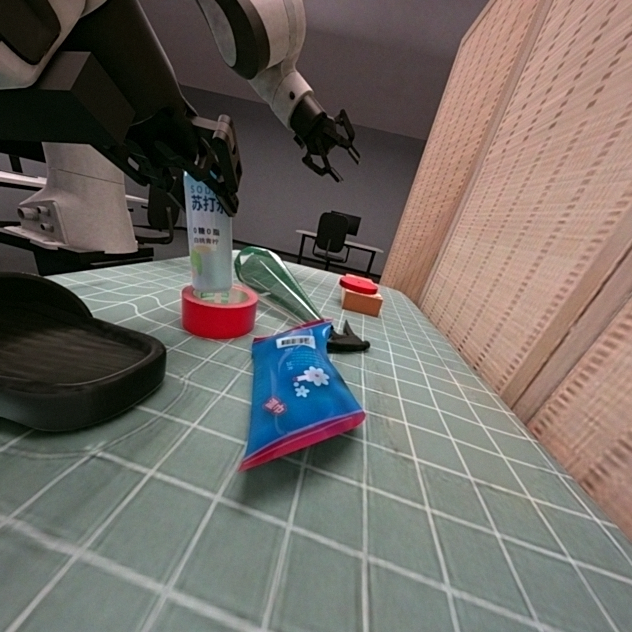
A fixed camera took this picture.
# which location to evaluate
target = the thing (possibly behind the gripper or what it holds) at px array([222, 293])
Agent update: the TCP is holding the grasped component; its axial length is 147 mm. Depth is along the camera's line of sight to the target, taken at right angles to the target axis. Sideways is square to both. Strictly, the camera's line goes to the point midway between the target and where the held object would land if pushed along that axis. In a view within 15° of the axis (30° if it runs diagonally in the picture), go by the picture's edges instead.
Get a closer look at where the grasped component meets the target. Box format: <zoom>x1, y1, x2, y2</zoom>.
<zoom>140, 140, 330, 330</zoom>
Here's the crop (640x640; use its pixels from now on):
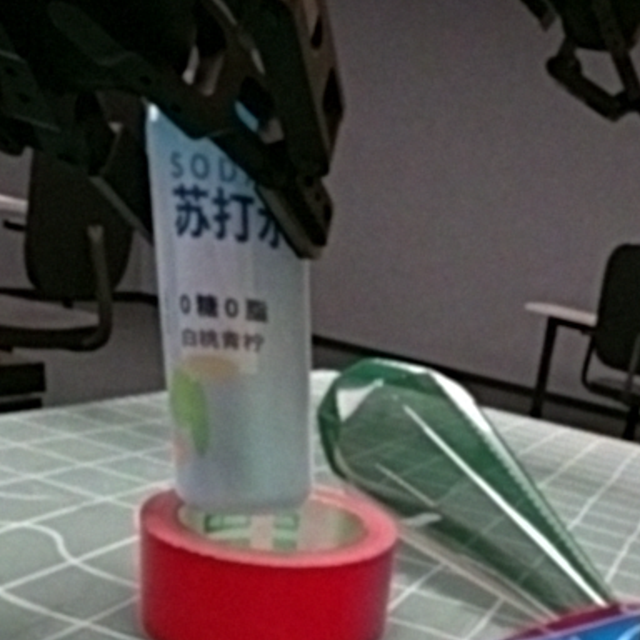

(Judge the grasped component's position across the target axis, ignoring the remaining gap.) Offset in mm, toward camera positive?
6.1 mm

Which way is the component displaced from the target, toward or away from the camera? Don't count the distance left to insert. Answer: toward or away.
toward

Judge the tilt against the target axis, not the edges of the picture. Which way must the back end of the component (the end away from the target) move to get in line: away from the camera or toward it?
Toward it

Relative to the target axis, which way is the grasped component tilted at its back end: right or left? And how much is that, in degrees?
5 degrees left

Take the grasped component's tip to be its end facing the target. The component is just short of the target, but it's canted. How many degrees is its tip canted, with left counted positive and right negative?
-5°

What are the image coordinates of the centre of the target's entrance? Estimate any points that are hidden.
[276, 518]

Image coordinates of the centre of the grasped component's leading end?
[247, 506]

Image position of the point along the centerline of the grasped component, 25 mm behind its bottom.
[244, 445]

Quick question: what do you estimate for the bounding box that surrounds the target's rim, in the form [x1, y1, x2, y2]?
[178, 489, 365, 551]

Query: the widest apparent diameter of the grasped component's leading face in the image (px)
117

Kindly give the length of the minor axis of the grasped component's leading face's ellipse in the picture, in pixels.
19

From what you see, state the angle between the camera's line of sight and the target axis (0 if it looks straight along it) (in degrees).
70

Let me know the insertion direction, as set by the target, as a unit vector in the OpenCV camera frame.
[-0.22, 0.90, 0.37]

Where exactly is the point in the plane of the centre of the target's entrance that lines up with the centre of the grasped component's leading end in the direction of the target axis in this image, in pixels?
[247, 520]

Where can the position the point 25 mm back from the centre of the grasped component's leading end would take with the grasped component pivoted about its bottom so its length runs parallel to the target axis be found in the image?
[250, 447]

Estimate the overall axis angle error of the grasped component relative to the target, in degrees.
10
